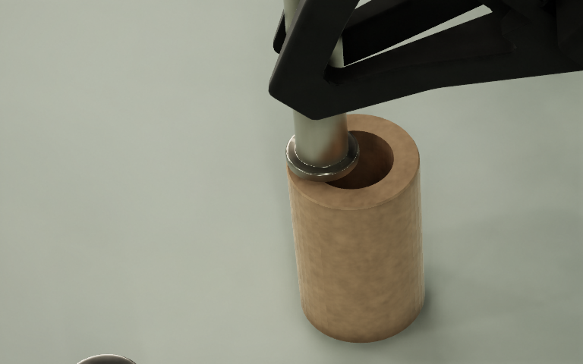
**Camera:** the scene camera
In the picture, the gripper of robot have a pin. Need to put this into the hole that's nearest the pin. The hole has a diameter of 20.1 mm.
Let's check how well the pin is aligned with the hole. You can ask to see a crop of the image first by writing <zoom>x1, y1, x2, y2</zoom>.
<zoom>190, 20, 450, 280</zoom>
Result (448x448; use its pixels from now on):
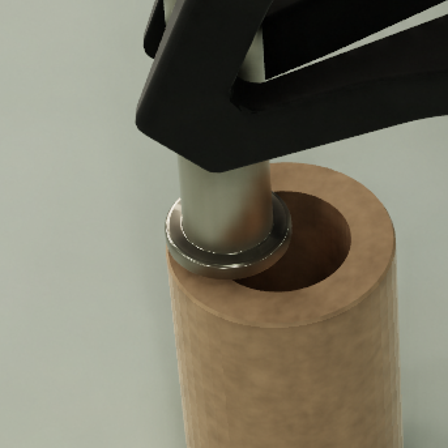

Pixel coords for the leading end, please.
x=228, y=236

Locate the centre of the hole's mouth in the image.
x=280, y=240

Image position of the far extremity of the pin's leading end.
x=225, y=191

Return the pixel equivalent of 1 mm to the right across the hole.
7.1

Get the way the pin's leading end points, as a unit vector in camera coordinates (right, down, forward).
[0.06, 0.69, 0.72]

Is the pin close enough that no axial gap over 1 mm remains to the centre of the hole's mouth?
yes

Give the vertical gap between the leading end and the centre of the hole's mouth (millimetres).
0.3 mm

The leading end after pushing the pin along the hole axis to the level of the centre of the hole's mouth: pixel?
x=229, y=237

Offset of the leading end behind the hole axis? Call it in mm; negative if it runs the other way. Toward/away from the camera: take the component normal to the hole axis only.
1.4

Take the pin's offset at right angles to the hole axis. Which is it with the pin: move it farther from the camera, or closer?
Move it closer to the camera, 1.4 mm.

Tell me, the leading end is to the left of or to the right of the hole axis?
left

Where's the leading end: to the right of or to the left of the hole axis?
left

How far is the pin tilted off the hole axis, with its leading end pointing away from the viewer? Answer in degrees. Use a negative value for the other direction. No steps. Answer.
0.2
